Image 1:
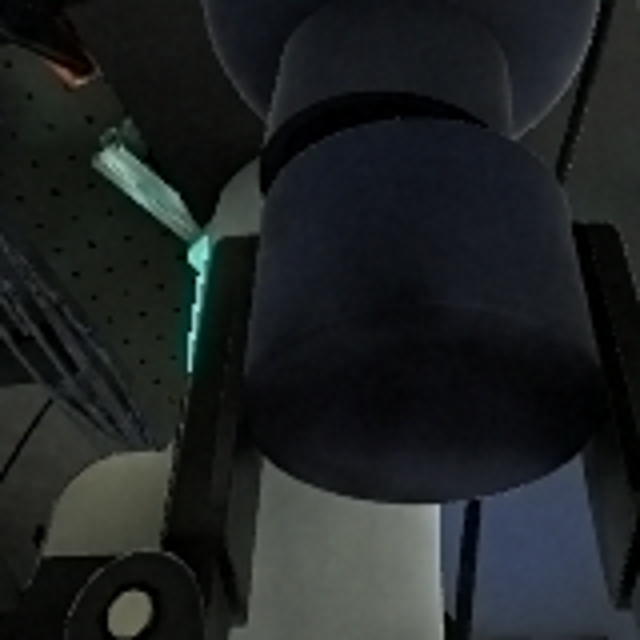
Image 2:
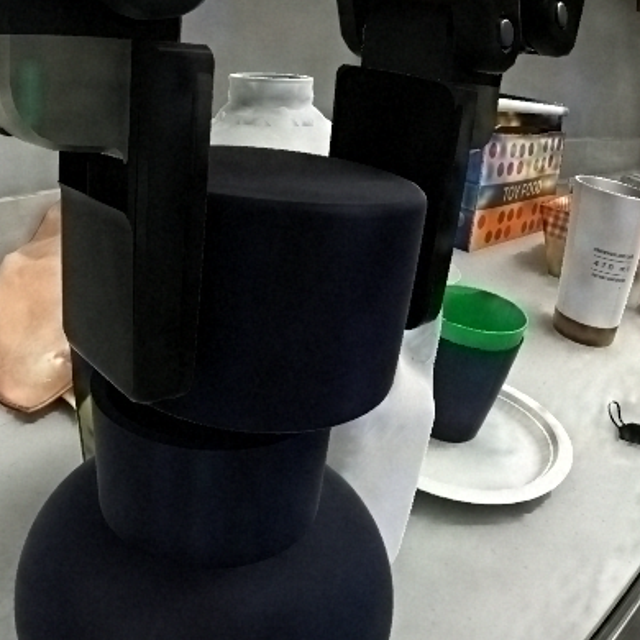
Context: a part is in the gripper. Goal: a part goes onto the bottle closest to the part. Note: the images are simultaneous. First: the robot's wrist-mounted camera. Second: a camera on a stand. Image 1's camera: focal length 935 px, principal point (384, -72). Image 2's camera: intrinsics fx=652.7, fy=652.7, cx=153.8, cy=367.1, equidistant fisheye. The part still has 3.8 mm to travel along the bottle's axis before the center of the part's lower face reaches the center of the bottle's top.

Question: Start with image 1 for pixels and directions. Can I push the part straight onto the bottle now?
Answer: Not yet. Swing the part's tail end 3 degrees left, pivoting on its leading end. Shift the part 4 mm left and 3 mm toward the camera. Then slide it straight on.
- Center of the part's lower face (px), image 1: (414, 222)
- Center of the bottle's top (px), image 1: (387, 186)
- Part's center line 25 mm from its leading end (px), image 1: (421, 399)
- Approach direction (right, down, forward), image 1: [0.05, -0.55, 0.83]
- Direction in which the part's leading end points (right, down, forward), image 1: [-0.01, -0.56, 0.83]
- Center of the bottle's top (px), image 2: (213, 377)
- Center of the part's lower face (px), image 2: (248, 356)
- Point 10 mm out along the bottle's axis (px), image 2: (215, 315)
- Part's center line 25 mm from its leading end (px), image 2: (264, 185)
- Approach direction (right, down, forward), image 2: [0.02, 0.88, 0.48]
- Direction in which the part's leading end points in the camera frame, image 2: [-0.03, 0.89, 0.46]
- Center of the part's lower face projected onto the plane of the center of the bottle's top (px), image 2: (246, 379)
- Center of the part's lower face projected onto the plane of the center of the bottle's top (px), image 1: (415, 201)
